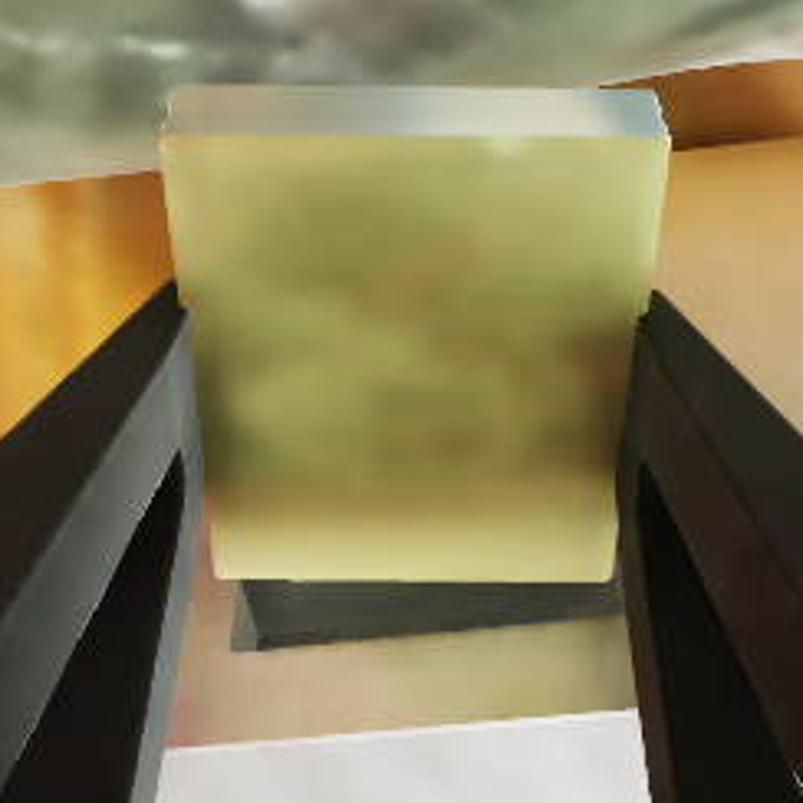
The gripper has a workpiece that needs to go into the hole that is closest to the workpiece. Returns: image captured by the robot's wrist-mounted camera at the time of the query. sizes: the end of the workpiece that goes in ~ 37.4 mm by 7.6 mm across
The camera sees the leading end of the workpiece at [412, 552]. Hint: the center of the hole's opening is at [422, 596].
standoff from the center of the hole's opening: 7 mm
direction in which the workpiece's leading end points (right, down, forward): [-0.01, 0.85, 0.53]
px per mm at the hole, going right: 10.1
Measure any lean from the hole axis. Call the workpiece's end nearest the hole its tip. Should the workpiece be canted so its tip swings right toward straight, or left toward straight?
Right
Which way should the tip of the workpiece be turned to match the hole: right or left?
Right
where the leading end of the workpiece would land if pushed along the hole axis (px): [423, 598]
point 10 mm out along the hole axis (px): [408, 532]
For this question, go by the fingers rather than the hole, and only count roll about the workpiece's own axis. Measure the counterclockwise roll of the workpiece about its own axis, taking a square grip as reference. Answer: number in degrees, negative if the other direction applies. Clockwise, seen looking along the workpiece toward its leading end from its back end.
0
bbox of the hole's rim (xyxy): [227, 541, 623, 654]
